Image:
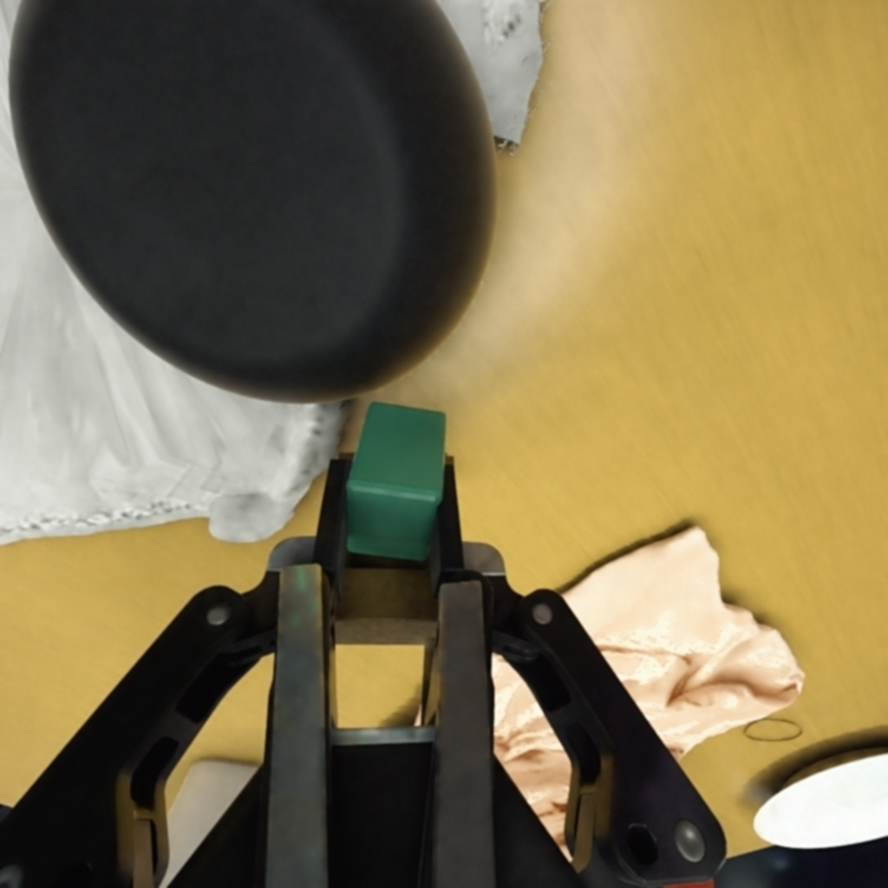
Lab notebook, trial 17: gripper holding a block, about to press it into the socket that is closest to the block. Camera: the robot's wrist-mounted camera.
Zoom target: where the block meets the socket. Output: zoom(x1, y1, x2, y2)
zoom(230, 410, 470, 650)
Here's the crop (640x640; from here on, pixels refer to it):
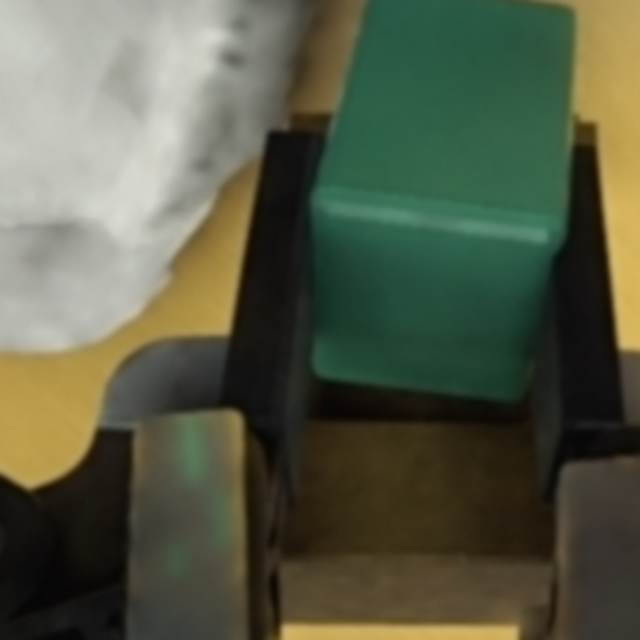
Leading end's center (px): (438, 271)
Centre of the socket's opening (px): (425, 278)
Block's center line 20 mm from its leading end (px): (449, 182)
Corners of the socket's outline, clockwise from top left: (333, 154), (538, 160), (535, 425), (290, 420)
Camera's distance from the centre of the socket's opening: 17.2 cm
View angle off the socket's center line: 32°
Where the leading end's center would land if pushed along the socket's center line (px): (438, 288)
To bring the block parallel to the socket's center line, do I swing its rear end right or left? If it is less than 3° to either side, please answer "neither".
Left
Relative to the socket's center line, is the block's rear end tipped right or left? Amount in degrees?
6° right
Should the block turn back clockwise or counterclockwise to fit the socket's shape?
counterclockwise
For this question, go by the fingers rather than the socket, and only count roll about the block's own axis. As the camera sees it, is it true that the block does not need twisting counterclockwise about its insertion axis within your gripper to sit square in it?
No
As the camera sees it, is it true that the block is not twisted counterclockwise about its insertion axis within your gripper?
Yes
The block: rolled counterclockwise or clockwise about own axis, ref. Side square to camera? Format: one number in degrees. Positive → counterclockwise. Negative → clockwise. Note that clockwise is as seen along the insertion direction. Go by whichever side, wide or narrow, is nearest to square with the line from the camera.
-2
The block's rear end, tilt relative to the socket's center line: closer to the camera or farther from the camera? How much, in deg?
4° farther
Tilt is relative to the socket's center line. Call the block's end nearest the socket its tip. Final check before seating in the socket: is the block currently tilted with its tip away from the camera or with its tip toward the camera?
It is tilted with its tip 4° toward the camera.
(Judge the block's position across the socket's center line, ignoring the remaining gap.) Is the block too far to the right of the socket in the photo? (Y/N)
Y
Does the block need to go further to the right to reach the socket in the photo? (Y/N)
N
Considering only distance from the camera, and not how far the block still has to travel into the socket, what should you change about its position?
Move it farther from the camera
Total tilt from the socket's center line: 7°
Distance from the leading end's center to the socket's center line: 2.7 mm
